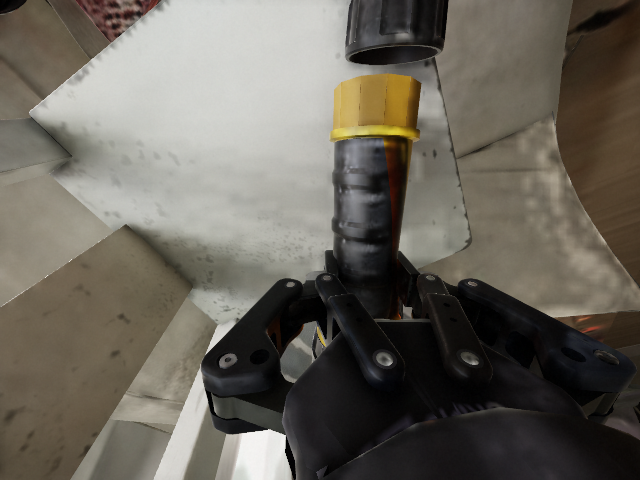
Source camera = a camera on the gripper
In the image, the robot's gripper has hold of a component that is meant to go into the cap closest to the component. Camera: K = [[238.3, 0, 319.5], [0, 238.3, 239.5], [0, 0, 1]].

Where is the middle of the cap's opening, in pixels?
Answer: [391, 56]
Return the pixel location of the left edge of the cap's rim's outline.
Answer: [348, 59]
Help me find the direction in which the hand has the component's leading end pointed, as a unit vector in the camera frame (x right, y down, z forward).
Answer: [0.01, -0.96, -0.28]
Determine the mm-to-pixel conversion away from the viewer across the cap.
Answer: 0.4
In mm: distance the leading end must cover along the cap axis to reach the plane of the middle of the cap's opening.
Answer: 16.6 mm
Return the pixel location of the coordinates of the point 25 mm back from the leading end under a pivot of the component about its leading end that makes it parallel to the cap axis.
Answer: [372, 139]
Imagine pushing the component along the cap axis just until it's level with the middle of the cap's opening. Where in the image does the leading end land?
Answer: [379, 52]
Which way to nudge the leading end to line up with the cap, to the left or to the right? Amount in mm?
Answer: 6.5 mm right
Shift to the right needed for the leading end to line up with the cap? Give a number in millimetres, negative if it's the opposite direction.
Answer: +6.5
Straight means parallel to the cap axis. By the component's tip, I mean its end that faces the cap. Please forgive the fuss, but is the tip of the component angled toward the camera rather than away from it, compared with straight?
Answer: No
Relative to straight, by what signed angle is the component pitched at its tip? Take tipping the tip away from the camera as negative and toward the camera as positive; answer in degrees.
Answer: -12°
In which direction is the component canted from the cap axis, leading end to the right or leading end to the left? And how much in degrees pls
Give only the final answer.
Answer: 1° left
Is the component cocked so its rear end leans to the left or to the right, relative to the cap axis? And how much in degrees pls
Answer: 1° right
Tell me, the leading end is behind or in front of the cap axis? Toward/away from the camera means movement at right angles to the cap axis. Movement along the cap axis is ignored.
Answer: in front
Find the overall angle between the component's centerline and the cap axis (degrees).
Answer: 12
